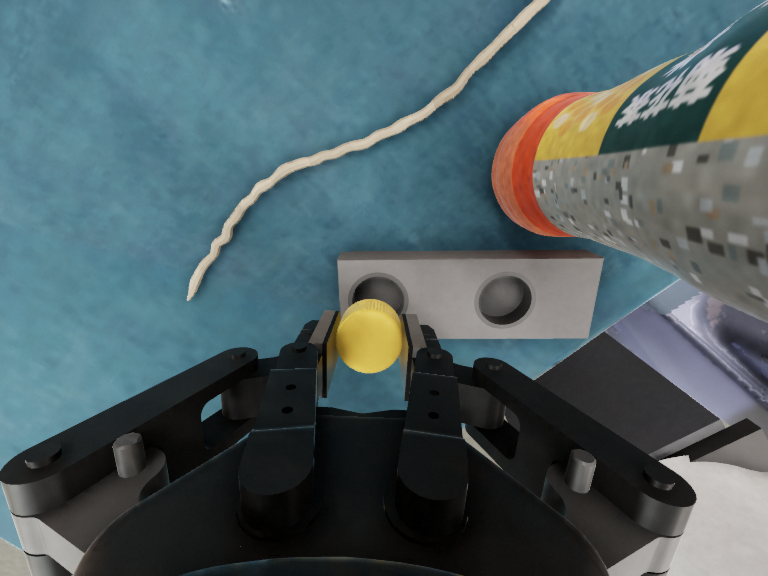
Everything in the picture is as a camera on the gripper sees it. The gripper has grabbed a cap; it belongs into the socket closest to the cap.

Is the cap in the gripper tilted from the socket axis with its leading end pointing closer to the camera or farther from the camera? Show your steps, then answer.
If it were straight, the cap would be seen about 26° from end-on
It's seen about 16° from end-on
Its rear end leans 26 - 16 = 10° closer to the camera, so its leading end points farther from the camera
So: farther
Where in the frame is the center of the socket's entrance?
[378, 301]
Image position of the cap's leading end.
[370, 329]
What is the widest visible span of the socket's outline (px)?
52
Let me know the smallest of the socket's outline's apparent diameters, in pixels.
48
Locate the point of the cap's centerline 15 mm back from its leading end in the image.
[369, 338]
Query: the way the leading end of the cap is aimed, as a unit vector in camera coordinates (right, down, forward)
[-0.01, -0.15, 0.99]
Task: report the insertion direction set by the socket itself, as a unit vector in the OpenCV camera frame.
[0.02, -0.32, 0.95]
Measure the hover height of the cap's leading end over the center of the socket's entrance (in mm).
37.8
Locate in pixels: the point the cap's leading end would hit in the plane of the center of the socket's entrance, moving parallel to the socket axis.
[374, 300]
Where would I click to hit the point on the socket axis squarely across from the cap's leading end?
[375, 330]
